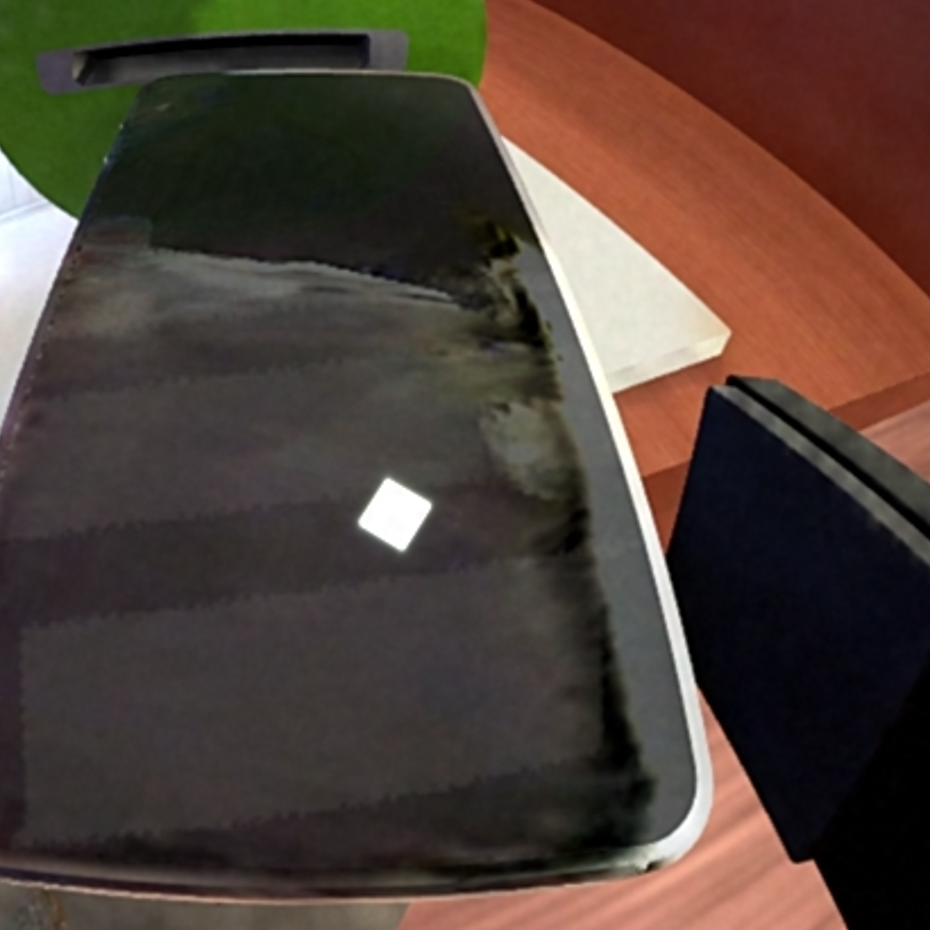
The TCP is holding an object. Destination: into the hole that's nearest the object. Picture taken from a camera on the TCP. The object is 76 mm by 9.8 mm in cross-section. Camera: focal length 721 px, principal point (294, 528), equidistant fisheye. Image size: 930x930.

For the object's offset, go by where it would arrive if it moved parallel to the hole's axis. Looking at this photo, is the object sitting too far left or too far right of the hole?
It's sitting too far right.
